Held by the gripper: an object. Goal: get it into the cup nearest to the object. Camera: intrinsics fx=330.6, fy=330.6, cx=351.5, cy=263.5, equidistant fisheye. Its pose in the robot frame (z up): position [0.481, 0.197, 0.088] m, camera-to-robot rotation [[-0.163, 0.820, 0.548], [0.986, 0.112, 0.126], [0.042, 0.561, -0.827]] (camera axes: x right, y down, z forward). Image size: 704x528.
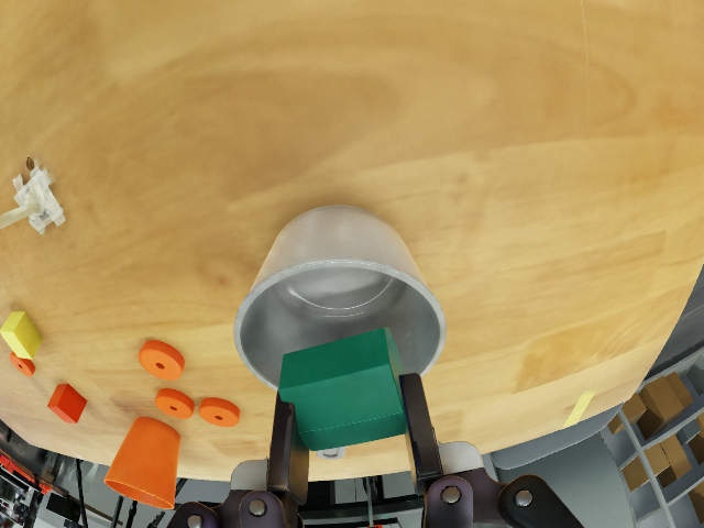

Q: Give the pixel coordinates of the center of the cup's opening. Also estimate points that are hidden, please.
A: (340, 350)

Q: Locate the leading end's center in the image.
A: (348, 352)

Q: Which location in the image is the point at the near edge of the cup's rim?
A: (336, 267)

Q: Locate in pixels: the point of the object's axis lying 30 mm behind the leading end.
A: (352, 416)

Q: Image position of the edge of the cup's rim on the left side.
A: (242, 350)

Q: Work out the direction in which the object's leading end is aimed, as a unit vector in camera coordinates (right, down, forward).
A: [-0.05, -0.55, 0.83]

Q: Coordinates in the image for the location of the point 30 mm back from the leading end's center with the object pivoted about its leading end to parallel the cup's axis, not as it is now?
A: (352, 417)

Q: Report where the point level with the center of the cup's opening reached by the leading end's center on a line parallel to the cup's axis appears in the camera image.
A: (348, 349)

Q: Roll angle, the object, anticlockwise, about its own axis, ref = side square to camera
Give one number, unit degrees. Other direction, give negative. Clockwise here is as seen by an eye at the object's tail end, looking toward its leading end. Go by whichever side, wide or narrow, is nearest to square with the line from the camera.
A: 18

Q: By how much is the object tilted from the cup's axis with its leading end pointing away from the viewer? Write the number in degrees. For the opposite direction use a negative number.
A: 0

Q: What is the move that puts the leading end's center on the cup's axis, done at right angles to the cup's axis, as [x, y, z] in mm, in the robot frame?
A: [0.7, -3.3, 0.0]

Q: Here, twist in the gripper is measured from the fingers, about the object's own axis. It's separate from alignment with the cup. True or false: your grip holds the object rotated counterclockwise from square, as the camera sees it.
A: True

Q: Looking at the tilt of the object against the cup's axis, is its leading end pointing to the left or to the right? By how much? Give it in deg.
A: 0°

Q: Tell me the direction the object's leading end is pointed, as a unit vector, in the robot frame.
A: [0.01, 0.00, -1.00]

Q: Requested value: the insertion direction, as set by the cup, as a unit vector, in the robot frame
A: [0.00, 0.00, -1.00]

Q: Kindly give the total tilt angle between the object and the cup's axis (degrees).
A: 0°
